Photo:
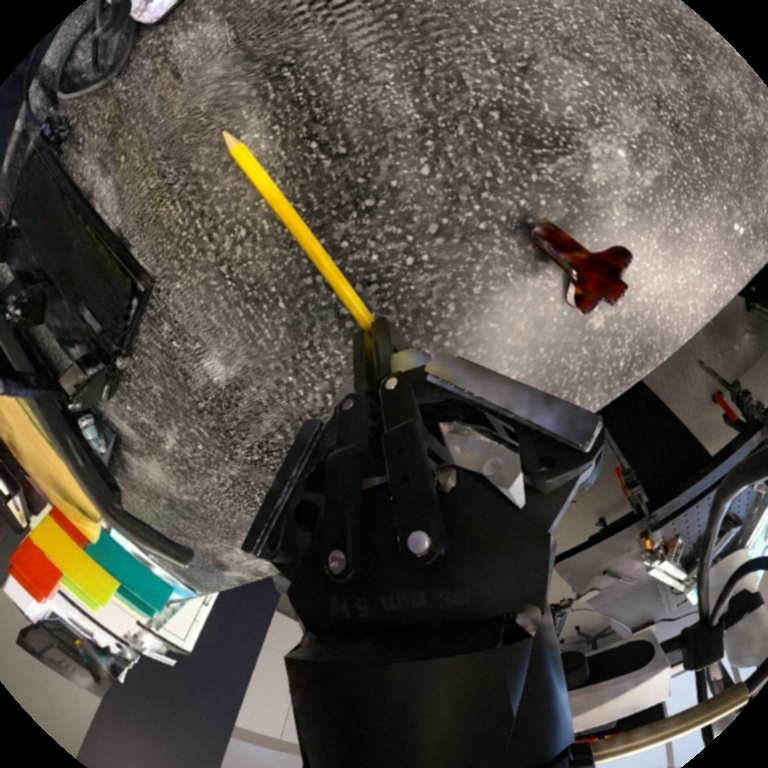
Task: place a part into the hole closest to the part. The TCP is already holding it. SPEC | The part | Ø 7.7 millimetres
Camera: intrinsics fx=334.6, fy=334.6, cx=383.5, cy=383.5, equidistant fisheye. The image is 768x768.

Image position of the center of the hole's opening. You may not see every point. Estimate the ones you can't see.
[451, 453]

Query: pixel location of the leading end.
[444, 430]

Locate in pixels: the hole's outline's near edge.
[454, 458]

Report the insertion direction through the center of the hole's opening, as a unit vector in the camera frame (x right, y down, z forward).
[0.57, 0.76, 0.32]

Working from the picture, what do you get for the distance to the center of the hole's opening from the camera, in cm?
19.9 cm

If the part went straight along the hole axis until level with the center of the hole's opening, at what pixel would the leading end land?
[456, 446]

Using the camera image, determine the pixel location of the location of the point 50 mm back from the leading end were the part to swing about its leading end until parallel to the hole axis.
[396, 362]

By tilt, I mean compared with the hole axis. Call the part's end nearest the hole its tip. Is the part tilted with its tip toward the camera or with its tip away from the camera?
It's tilted 9° with its tip away from the camera.

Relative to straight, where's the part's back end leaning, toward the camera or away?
It's leaning toward the camera.

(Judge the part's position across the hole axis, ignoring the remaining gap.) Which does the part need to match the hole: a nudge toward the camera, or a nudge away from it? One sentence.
It needs a nudge toward the camera.
